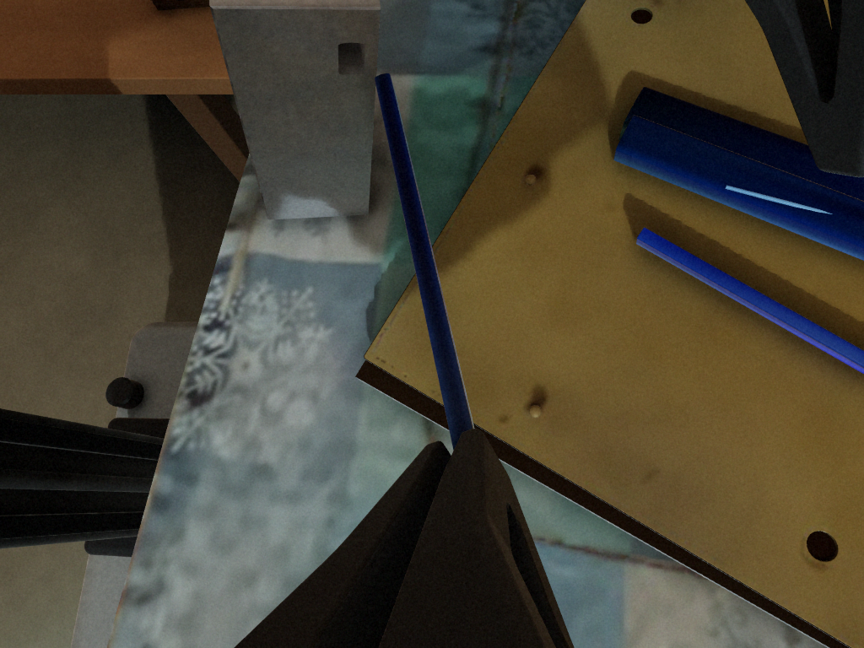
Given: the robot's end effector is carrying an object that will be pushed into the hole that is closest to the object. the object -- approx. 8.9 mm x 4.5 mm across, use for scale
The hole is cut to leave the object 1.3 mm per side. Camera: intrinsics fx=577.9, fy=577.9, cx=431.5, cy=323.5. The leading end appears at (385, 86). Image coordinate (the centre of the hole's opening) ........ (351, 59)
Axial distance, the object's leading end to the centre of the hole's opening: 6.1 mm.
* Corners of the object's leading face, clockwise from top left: (373, 76), (389, 71), (396, 97), (381, 101)
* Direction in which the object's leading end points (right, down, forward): [-0.19, -0.86, 0.47]
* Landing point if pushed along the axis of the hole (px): (383, 69)
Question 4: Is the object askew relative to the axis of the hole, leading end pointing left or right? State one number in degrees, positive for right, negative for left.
-3.1
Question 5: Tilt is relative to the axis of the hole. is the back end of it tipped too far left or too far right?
right
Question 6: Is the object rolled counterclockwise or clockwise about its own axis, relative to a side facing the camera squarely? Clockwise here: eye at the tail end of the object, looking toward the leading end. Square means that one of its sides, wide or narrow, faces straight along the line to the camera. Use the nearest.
Counterclockwise
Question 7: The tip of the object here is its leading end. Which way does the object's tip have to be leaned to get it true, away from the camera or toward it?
Toward
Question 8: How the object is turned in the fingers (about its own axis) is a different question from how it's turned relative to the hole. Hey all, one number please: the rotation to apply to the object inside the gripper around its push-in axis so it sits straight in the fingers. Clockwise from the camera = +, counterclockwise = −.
-14.7°
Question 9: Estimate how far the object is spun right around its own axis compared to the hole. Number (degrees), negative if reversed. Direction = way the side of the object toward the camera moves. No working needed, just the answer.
-16.1
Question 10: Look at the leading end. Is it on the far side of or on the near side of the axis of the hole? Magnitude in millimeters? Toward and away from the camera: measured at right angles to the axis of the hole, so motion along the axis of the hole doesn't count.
Far side, 4.9 mm
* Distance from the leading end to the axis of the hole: 9.6 mm
